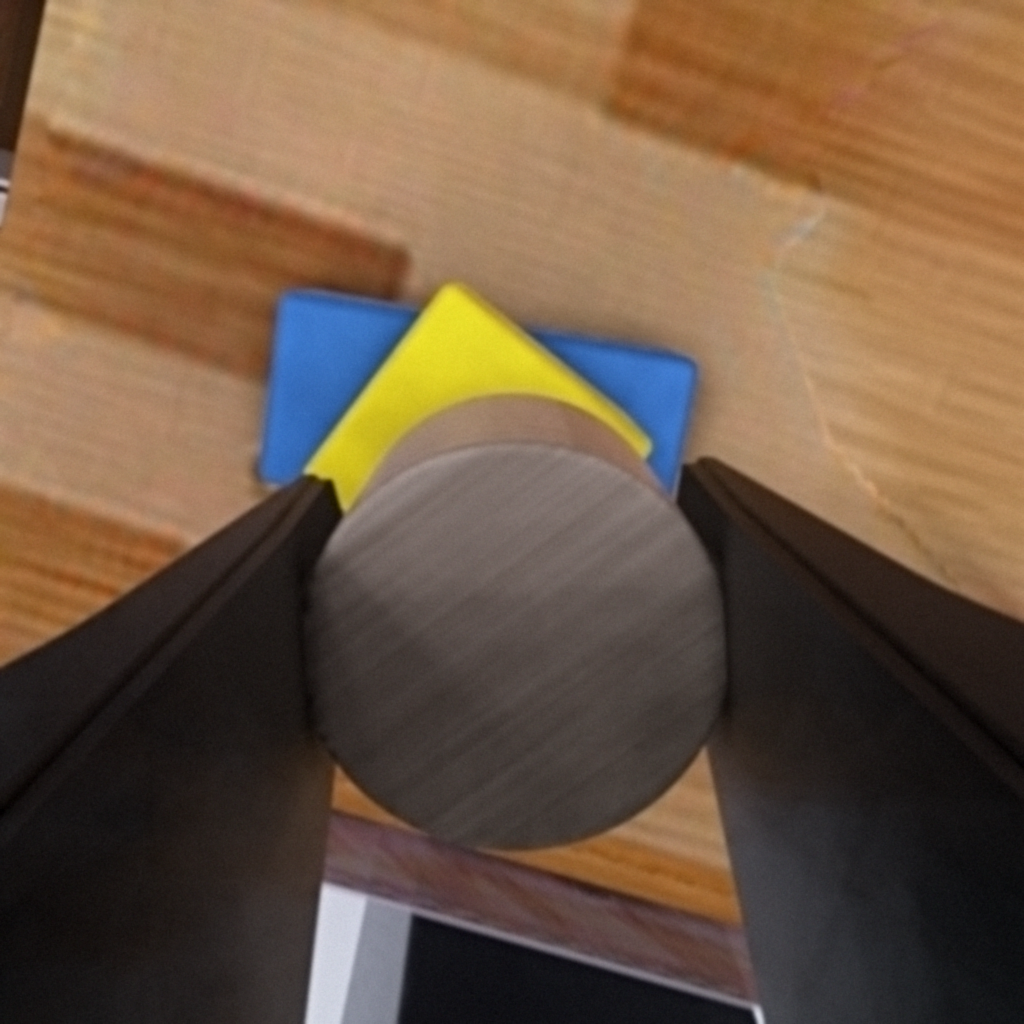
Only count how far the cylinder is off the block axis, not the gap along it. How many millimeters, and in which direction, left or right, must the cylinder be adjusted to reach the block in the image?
3.9 mm, left

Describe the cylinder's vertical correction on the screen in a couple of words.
Move it up
